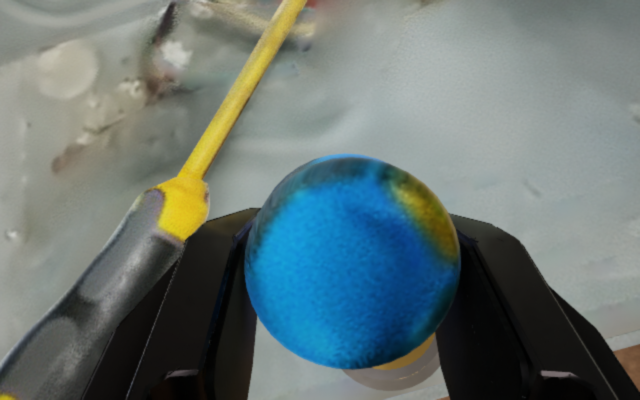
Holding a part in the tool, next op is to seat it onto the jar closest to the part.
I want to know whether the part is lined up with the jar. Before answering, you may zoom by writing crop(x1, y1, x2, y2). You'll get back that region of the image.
crop(210, 60, 550, 400)
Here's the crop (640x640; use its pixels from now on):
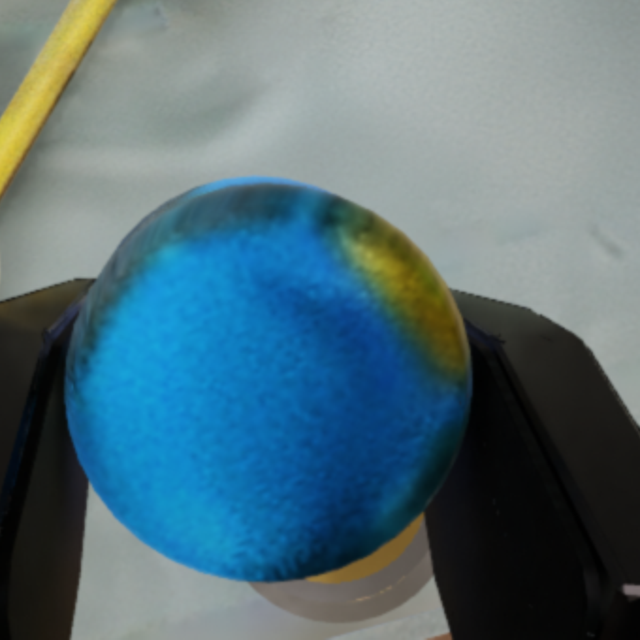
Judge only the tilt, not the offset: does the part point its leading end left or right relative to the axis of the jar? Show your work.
Leading end at [254, 344]
10 mm back along its center line: [262, 369]
If it were straight, that would be at [241, 315]
The difference has a component of 18.5 px right
At about 11.22 px/mm, that's 18.5 / 11.22 = 1.6 mm
Its top leans asin(1.6 / 10) = 9° that way, so its leading end points left
Answer: left
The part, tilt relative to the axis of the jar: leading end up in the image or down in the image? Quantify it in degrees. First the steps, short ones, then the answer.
Leading end at [254, 344]
10 mm back along its center line: [262, 369]
If it were straight, that would be at [241, 315]
The difference has a component of 51.0 px down in the image
At about 10.92 px/mm, that's 51.0 / 10.92 = 4.7 mm
Its top leans asin(4.7 / 10) = 28° that way, so its leading end points up in the image
Answer: up, 28°
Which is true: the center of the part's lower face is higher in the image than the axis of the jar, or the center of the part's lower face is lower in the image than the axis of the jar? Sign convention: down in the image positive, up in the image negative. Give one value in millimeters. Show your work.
Leading end at [254, 344], jar at [326, 477]
Gap along the axis ≈ 20.5 mm
Pushed straight on, it lands at [274, 388]
Its miss has a component of 89.9 px up in the image
Scale that way ≈ 8.57 px/mm
Offset = 89.9 / 8.57 = 10.5 mm
Answer: -10.5
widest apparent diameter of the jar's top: 242 px
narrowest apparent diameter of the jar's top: 233 px
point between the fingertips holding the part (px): [248, 297]
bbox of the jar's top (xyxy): [210, 362, 447, 601]
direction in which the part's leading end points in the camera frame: [-0.02, -0.13, 0.99]
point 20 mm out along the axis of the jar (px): [317, 450]
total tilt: 30°
